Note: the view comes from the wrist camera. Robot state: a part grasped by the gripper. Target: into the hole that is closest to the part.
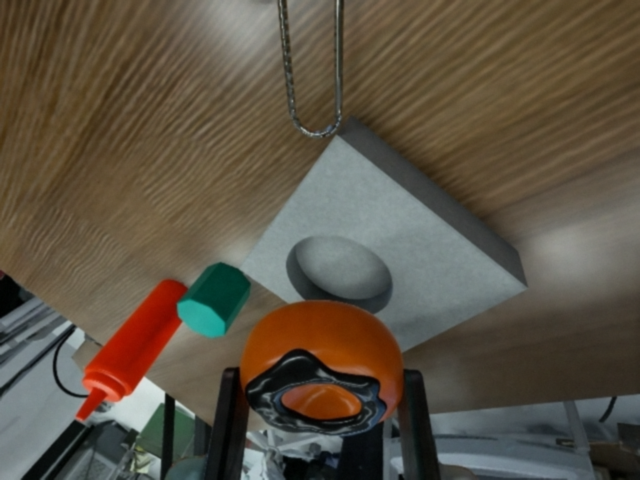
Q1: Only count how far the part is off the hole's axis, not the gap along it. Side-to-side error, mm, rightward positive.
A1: 4 mm

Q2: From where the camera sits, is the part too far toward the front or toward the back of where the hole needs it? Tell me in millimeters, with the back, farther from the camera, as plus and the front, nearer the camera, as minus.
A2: -18 mm

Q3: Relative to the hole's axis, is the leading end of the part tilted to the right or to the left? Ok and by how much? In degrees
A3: left, 15°

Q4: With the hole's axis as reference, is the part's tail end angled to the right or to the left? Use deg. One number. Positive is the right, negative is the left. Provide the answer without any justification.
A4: 15
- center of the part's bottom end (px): [323, 342]
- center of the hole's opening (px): [337, 280]
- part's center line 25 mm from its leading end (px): [322, 405]
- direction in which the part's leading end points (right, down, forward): [0.03, -0.61, 0.79]
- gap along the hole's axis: 53 mm
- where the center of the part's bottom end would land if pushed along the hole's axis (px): [351, 260]
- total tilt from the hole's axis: 15°
